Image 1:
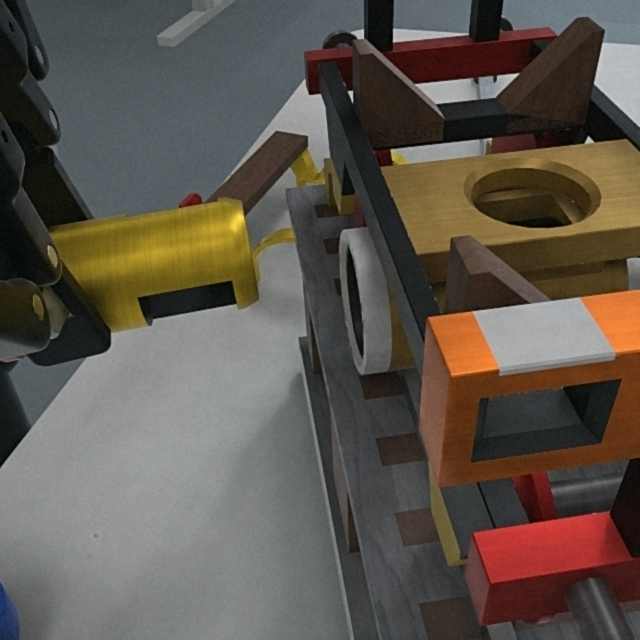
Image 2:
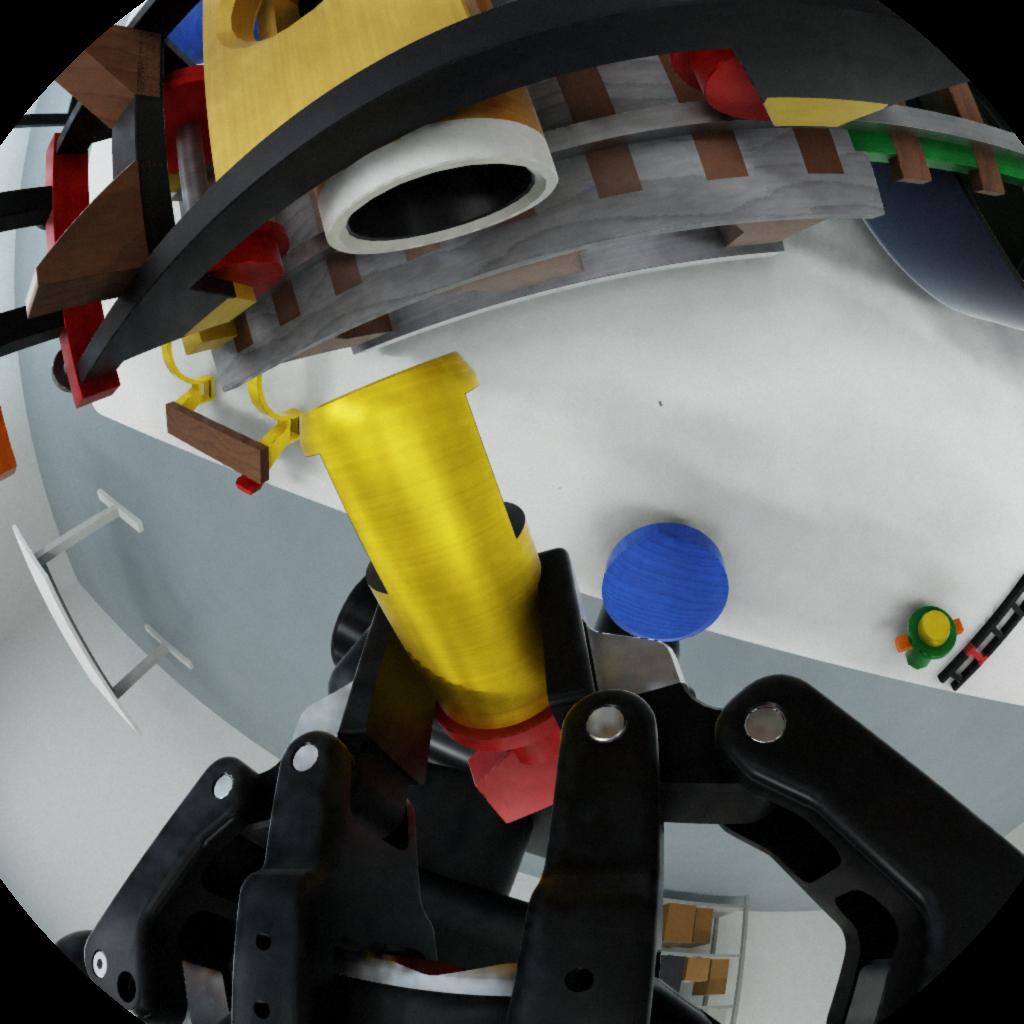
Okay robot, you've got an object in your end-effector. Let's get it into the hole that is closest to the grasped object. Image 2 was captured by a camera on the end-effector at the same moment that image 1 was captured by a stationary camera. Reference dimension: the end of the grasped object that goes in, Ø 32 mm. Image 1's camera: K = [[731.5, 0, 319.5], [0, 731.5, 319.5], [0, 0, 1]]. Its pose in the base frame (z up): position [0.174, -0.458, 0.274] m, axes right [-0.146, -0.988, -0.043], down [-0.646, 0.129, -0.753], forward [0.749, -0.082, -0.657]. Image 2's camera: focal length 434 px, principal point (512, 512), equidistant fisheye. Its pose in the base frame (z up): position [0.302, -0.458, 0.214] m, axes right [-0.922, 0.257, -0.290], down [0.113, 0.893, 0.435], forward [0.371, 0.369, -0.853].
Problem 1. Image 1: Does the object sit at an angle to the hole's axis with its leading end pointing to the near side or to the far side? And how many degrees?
far side, 1°

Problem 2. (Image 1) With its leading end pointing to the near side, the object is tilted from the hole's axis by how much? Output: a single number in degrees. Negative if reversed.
-1

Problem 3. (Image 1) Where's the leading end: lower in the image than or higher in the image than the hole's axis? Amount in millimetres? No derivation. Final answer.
higher, 18.3 mm

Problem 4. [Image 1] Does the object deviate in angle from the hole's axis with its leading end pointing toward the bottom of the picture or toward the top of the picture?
up

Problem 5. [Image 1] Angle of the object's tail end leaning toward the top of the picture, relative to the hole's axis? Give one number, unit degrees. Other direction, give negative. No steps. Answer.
-2

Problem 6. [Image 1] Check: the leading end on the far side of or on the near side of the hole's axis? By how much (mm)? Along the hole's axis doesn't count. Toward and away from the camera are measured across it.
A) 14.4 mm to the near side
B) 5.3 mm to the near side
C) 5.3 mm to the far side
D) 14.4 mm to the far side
C
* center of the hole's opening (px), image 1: (352, 301)
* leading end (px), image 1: (250, 250)
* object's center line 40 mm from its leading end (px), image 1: (109, 275)
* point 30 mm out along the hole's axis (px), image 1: (246, 316)
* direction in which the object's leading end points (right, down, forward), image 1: [0.98, -0.18, 0.09]
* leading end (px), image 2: (377, 380)
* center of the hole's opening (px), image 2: (442, 209)
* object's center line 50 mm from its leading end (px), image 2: (476, 617)
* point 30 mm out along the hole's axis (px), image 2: (488, 366)
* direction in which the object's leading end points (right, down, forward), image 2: [-0.31, -0.87, -0.39]
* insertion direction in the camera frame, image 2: [-0.26, -0.89, -0.38]
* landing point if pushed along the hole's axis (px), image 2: (334, 238)
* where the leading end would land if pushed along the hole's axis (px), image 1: (341, 238)

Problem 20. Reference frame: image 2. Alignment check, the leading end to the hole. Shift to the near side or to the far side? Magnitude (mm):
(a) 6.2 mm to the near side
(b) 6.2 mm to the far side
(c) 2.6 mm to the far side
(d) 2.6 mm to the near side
c

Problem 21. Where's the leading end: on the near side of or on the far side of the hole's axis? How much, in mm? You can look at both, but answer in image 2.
near side, 2.6 mm
